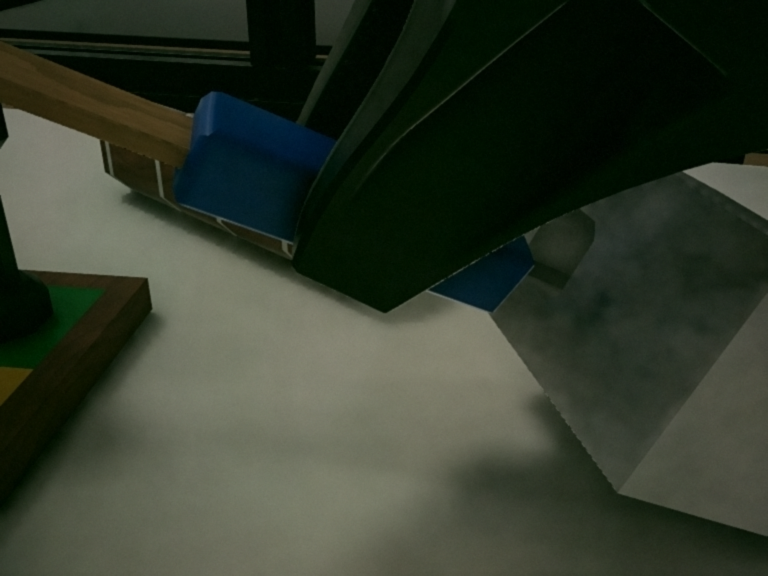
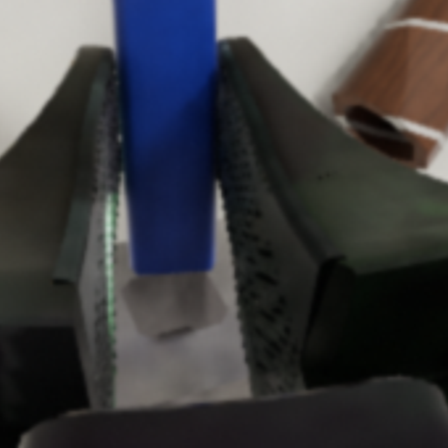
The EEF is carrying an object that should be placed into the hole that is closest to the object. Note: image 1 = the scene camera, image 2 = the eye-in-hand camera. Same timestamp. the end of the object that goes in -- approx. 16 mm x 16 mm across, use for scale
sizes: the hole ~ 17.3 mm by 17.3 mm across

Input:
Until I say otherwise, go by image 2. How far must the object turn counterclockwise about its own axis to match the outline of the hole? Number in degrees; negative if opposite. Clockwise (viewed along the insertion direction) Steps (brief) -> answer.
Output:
Across its leading end, its midline runs from (135, 256) to (208, 252)
Matched to the hole, that would run from (136, 263) to (205, 246)
So it's rolled about 16° clockwise
Answer: 16

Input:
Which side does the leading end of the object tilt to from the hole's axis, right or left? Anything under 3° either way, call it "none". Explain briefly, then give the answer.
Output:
Leading end at (171, 254)
50 mm back along its center line: (163, 25)
If it were straight, that would be at (167, 27)
The difference has a component of 4.1 px left
At about 6.22 px/mm, that's 4.1 / 6.22 = 0.7 mm
Its rear end leans asin(0.7 / 50) = 1° that way, so its leading end points right
Answer: none

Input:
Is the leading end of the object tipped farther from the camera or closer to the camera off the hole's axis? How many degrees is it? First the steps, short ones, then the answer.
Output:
If it were straight, the object would be seen about 46° from end-on
It's seen about 47° from end-on
Its rear end leans 47 - 46 = 1° farther from the camera, so its leading end points closer to the camera
Answer: closer, 1°

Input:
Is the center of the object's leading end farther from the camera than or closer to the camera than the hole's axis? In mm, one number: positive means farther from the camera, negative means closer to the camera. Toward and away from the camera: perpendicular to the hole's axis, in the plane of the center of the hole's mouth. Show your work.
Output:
Image 2: leading end at (171, 254), hole at (173, 301)
Image 1: leading end at (509, 267), hole at (556, 248)
Let g be the gap along the axis, d the offset away from image 2's camera, and s the offset to the right in image 2
s ≈ -0.3 mm
In image 2 it looks 9.4 mm out along the axis: 0.68 g + 0.74 d = 9.4
In image 1 it looks 7.1 mm across the axis (down is positive): 0.86 d - 0.51 s = 7.1
Solving: g = 5.0 mm, d = 8.1 mm
Answer: 8.1
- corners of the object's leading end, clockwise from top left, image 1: (522, 219), (540, 266), (497, 316), (481, 269)
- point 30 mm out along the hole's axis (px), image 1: (425, 190)
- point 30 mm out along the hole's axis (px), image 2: (172, 181)
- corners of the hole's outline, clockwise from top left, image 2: (116, 282), (200, 262), (234, 319), (143, 344)
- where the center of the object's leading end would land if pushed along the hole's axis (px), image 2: (172, 272)
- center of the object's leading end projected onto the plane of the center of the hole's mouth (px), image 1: (530, 276)

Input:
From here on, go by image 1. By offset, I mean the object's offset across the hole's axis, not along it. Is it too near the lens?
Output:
No

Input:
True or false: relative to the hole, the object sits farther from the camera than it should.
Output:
True
